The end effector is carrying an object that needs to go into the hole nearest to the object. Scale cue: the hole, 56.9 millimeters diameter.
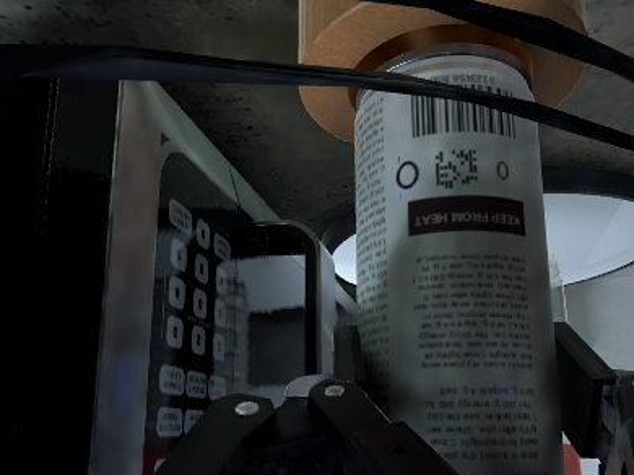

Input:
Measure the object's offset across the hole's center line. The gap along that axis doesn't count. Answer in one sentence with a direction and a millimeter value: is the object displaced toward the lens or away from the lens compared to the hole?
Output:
It is displaced 3.1 mm toward the lens.
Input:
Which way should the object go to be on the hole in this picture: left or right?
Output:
left
